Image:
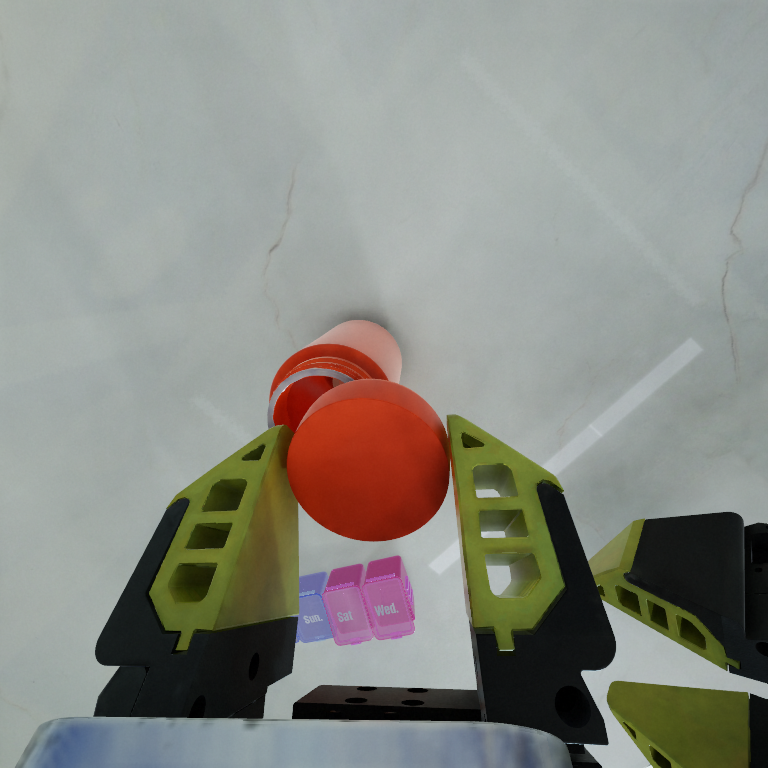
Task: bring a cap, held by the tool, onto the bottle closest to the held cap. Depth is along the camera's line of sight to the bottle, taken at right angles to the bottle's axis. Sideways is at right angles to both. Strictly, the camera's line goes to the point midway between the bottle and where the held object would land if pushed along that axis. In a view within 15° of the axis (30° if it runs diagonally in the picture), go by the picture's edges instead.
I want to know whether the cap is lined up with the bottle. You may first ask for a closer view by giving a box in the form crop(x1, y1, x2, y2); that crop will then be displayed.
crop(210, 210, 570, 570)
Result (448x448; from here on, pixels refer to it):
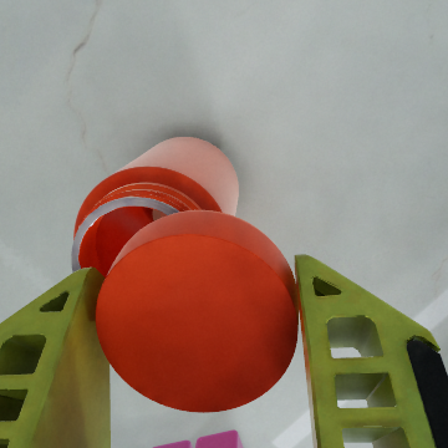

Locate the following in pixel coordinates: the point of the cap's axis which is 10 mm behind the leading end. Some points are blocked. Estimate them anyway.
x=199, y=312

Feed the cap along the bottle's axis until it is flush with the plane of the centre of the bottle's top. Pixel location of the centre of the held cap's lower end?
x=206, y=282

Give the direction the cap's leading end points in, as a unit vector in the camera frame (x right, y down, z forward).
[0.10, -0.33, 0.94]

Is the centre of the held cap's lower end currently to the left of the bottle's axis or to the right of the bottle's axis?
Right

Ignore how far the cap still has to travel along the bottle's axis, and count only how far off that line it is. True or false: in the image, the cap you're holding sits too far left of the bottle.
False

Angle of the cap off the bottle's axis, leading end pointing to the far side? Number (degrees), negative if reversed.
-4

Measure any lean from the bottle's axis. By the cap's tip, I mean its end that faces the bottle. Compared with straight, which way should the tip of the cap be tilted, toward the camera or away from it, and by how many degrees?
Away from the camera, 4°

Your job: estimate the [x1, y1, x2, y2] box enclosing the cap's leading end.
[116, 210, 293, 369]

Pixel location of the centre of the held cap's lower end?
x=203, y=294

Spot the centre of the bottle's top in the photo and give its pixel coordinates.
x=138, y=265

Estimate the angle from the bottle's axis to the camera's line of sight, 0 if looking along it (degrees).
25

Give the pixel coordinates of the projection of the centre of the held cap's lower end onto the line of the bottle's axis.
x=131, y=276

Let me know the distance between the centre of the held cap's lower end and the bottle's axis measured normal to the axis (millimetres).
20.9
